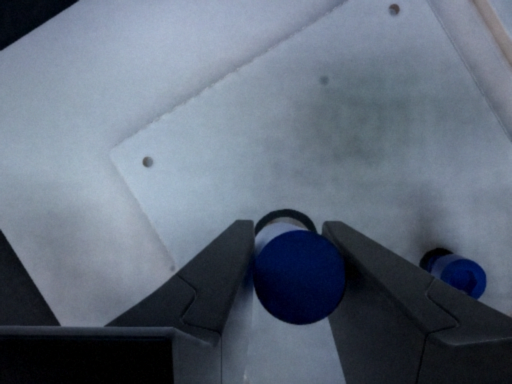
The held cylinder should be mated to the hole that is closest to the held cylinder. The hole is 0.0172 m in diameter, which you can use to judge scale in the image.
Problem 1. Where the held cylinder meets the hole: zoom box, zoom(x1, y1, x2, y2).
zoom(180, 170, 390, 380)
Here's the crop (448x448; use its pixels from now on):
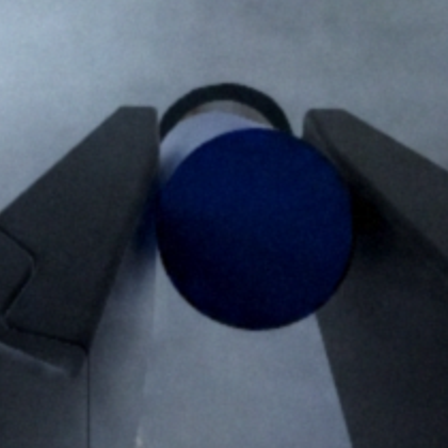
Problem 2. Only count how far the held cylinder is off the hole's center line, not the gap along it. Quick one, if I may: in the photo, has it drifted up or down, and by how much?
Up, 1.0 mm
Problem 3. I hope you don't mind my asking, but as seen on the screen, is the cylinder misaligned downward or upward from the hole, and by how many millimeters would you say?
Upward, 1.0 mm
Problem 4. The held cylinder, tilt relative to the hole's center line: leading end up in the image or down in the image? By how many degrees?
5° down
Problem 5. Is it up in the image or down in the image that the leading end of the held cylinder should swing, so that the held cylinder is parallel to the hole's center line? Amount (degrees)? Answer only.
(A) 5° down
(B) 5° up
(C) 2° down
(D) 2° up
B
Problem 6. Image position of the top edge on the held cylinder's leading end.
(215, 111)
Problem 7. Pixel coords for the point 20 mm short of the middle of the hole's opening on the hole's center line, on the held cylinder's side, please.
(229, 182)
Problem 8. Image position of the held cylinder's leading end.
(215, 174)
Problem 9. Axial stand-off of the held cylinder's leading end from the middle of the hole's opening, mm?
Unclear from nearly end-on: roughly 13 to 29 mm. A side view would settle it.
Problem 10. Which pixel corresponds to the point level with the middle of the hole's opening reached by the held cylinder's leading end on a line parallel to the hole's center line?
(212, 150)
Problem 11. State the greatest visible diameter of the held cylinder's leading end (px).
126
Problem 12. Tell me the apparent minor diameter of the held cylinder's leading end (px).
124
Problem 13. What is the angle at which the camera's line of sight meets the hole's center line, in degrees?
9
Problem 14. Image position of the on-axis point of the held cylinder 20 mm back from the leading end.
(227, 189)
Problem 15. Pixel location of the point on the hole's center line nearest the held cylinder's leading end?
(229, 182)
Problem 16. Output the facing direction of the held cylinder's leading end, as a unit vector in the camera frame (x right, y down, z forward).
[-0.01, 0.04, 1.00]
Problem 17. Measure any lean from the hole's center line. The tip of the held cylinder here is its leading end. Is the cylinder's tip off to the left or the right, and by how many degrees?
The left, 2°
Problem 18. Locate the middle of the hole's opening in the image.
(223, 157)
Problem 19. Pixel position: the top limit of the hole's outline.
(223, 100)
